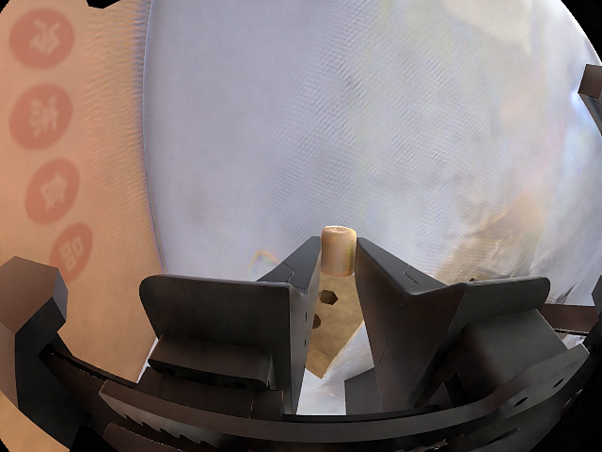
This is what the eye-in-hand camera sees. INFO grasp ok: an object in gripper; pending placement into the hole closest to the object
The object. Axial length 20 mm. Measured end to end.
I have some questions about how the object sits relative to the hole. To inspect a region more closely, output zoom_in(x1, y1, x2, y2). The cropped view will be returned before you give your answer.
zoom_in(260, 210, 400, 350)
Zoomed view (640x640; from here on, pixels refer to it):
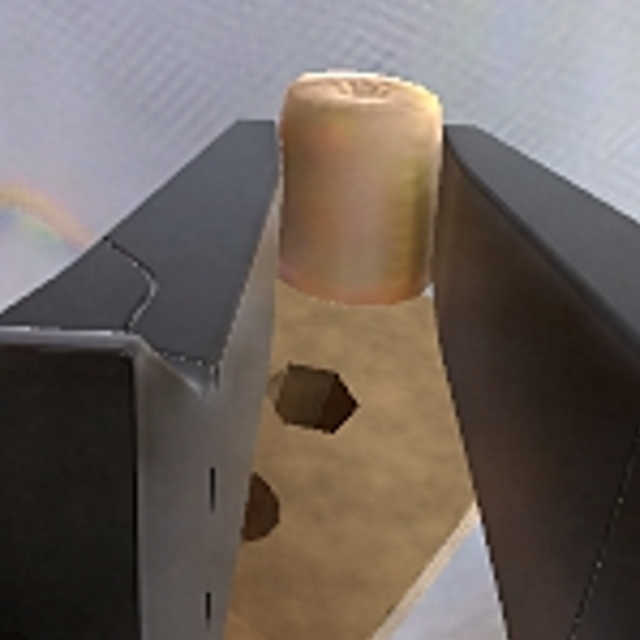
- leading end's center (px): x=347, y=275
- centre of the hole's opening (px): x=209, y=493
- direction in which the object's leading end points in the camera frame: [-0.01, 0.93, 0.36]
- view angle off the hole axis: 39.6°
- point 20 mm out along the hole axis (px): x=245, y=378
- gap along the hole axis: 0.0351 m
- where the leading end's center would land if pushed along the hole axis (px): x=269, y=494

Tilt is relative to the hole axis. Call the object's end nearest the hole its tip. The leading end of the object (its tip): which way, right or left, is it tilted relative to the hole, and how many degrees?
Right, 11.6°

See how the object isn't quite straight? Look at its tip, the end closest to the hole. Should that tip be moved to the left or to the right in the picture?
Left

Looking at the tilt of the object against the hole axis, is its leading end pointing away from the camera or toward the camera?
toward

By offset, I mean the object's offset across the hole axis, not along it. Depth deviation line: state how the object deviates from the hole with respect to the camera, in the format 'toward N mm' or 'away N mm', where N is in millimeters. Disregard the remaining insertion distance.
away 2.8 mm

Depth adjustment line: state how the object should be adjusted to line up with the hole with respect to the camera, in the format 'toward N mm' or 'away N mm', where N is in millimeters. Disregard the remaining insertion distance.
toward 2.8 mm

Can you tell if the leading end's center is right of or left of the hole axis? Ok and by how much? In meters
0.0066 m right

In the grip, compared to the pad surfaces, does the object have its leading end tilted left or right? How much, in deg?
0.0°
